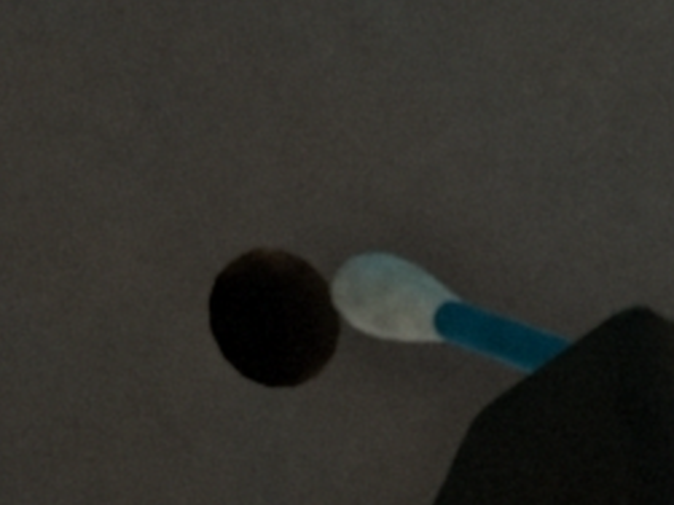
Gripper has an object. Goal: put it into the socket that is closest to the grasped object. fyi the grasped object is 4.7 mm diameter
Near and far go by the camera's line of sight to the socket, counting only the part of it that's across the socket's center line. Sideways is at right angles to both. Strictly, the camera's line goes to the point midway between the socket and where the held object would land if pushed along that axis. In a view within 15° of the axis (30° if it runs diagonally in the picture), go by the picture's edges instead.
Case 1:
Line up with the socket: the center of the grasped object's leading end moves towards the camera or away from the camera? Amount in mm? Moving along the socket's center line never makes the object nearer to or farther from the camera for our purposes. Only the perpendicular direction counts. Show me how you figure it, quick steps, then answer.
Leading end at (354, 284), socket at (275, 317)
Gap along the axis ≈ 10.5 mm
Pushed straight in, it lands at (281, 323)
Its miss has a component of 2.4 px away from the camera
Scale that way ≈ 13.94 px/mm
Offset = 2.4 / 13.94 = 0.2 mm
So: towards, 0.2 mm
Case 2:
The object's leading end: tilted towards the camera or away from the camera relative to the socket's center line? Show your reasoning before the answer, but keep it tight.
Leading end at (354, 284)
20 mm back along its center line: (493, 335)
If it were straight, that would be at (516, 198)
The difference has a component of 70.2 px towards the camera
At about 15.53 px/mm, that's 70.2 / 15.53 = 4.5 mm
Its rear end leans asin(4.5 / 20) = 13° that way, so its leading end points away from the camera
So: away
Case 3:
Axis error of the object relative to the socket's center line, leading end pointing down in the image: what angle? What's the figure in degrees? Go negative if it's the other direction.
-17
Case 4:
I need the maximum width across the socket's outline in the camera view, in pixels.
147 px
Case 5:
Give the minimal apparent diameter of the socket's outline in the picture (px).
127 px
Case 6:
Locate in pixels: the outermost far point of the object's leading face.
(383, 271)
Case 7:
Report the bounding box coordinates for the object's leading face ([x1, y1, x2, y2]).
[323, 251, 385, 317]
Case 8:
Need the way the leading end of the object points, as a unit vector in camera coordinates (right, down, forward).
[-0.40, -0.20, 0.90]
